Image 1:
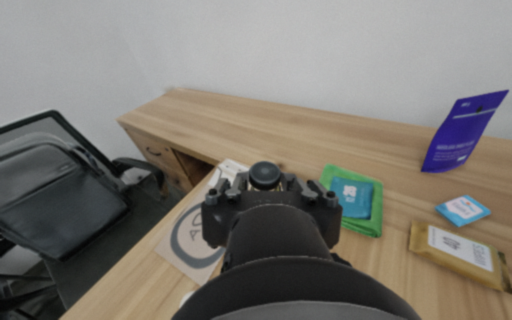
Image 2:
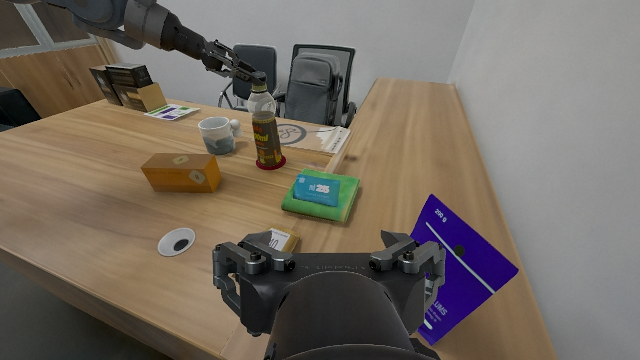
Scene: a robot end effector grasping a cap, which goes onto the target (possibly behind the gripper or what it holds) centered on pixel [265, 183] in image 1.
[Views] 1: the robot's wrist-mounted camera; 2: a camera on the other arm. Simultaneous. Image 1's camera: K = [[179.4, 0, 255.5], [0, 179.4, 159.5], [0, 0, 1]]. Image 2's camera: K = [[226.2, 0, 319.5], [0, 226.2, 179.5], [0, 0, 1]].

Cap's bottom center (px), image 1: (264, 178)
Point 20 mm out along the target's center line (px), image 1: (263, 172)
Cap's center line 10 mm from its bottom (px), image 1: (264, 172)
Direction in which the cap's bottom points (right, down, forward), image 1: [0.00, 0.73, 0.68]
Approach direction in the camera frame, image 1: [0.12, 0.73, 0.68]
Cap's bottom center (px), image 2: (258, 79)
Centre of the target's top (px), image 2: (259, 84)
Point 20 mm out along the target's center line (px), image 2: (257, 75)
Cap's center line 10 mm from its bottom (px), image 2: (257, 75)
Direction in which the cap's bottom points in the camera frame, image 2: [-0.04, 0.69, 0.72]
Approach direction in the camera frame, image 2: [-0.01, 0.77, 0.63]
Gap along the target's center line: 10.1 mm
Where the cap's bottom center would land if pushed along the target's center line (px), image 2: (259, 84)
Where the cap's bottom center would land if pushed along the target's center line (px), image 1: (265, 183)
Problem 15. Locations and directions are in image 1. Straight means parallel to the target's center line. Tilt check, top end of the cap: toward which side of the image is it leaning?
Right
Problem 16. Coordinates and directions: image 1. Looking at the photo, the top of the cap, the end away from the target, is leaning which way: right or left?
right
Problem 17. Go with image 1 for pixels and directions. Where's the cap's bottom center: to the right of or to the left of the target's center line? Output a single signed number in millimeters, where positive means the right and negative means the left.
0.3
